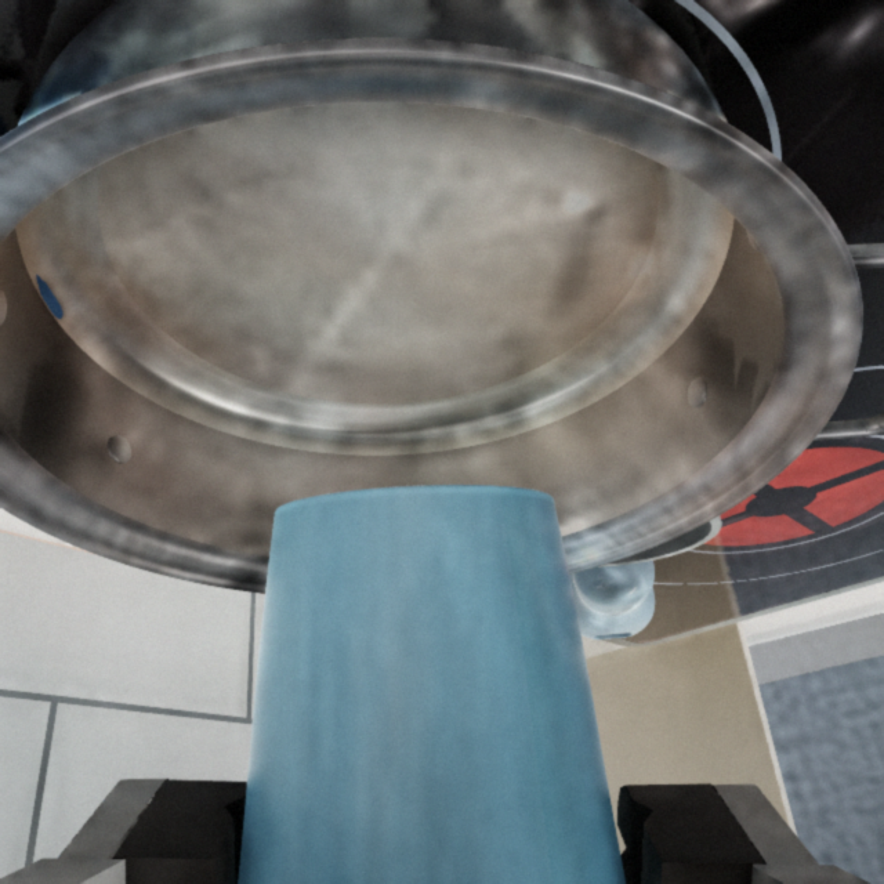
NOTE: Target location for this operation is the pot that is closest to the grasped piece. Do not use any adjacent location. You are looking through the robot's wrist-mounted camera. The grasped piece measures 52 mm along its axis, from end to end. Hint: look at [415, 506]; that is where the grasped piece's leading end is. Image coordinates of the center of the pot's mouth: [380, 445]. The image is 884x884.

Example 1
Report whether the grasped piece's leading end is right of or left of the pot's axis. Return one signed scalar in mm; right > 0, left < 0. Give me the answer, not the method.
4
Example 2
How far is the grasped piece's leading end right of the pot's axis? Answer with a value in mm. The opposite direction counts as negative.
4
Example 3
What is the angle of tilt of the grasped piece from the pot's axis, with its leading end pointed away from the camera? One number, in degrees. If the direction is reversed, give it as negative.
-18
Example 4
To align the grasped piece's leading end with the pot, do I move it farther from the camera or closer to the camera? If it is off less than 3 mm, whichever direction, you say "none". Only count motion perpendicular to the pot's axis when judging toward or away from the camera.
closer
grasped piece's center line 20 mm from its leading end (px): [423, 687]
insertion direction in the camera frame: [-0.06, -0.86, 0.50]
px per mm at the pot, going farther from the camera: 4.4
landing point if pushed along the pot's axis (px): [412, 461]
